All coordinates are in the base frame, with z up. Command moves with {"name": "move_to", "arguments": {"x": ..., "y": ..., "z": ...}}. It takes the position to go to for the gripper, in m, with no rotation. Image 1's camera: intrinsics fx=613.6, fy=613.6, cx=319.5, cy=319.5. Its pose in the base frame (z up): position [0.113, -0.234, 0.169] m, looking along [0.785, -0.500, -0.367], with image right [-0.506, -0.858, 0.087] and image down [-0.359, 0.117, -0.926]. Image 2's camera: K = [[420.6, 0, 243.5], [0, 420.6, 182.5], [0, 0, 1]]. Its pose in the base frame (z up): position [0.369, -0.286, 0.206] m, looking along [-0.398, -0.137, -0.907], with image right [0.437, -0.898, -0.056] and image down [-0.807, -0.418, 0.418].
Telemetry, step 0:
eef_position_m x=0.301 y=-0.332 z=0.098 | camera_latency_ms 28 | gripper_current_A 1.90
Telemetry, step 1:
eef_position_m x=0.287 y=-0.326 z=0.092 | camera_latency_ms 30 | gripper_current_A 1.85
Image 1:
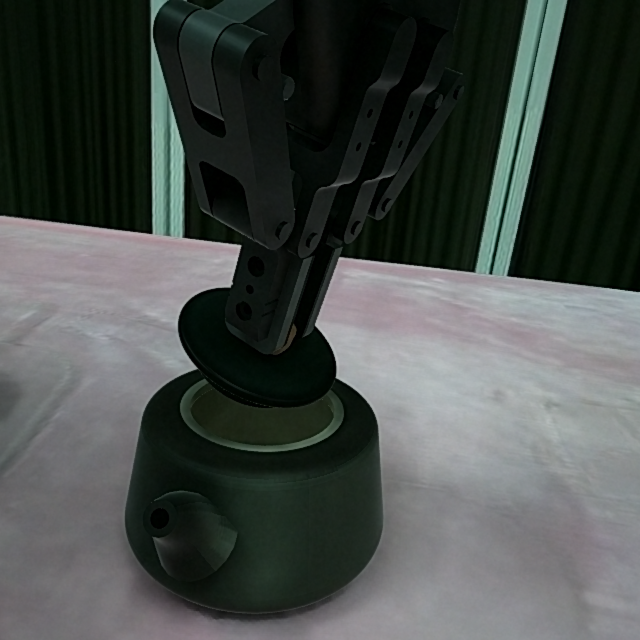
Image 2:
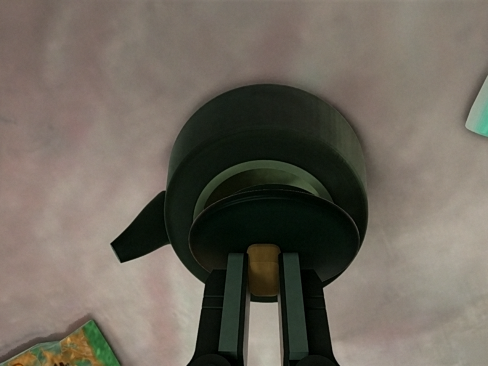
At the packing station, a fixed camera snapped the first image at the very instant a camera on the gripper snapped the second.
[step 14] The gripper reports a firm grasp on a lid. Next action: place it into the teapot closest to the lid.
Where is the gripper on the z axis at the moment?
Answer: 0.092
